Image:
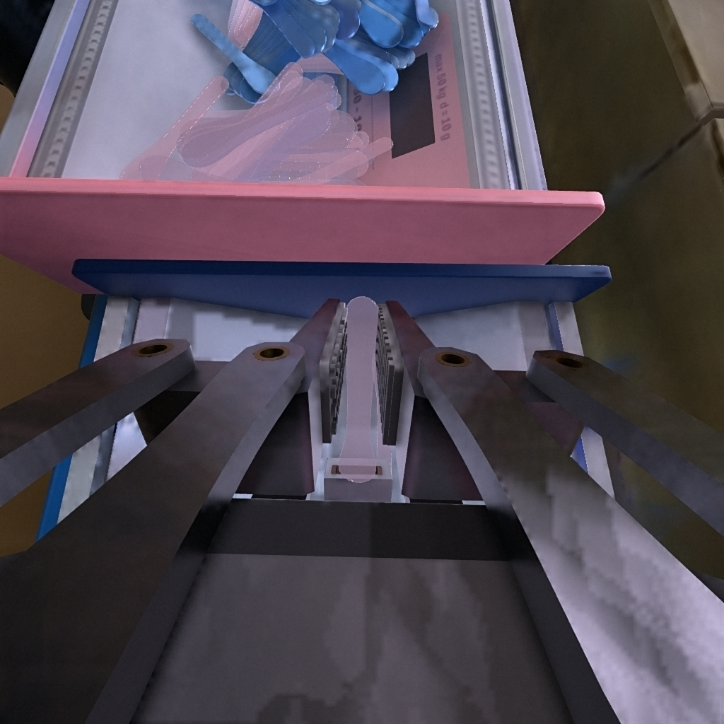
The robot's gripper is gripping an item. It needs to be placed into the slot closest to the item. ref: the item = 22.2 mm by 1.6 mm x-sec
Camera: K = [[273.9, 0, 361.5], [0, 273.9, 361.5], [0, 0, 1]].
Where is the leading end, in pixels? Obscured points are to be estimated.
(356, 481)
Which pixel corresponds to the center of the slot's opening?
(356, 469)
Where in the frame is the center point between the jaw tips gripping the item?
(362, 331)
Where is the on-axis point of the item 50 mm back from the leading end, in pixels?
(358, 428)
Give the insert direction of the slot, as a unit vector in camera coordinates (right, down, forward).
[-0.03, 0.95, 0.31]
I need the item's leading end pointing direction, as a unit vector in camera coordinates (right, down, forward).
[-0.03, 0.81, 0.59]
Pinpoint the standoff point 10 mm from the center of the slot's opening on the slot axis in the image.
(357, 457)
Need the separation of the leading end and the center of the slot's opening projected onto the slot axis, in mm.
1 mm
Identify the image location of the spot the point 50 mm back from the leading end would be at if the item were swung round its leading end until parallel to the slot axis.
(358, 410)
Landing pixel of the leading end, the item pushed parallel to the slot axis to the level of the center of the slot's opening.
(356, 483)
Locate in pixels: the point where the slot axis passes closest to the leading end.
(356, 468)
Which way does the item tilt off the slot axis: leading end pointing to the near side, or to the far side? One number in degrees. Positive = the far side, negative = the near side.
18
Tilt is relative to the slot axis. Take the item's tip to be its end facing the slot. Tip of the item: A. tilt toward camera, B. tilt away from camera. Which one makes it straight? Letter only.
A
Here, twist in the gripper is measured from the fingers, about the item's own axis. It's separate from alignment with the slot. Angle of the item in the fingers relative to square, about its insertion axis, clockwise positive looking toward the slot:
+5°
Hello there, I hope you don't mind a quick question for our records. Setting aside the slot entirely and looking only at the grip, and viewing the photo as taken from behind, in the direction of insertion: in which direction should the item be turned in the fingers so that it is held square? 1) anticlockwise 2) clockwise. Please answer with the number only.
1
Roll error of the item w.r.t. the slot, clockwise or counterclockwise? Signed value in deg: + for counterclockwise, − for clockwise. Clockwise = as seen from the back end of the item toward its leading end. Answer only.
-6
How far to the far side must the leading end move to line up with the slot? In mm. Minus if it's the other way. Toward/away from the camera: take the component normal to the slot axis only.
12
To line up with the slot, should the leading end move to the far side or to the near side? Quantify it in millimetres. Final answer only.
Far side, 12 mm
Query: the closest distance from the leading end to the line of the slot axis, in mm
12 mm
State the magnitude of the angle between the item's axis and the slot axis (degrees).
18 degrees
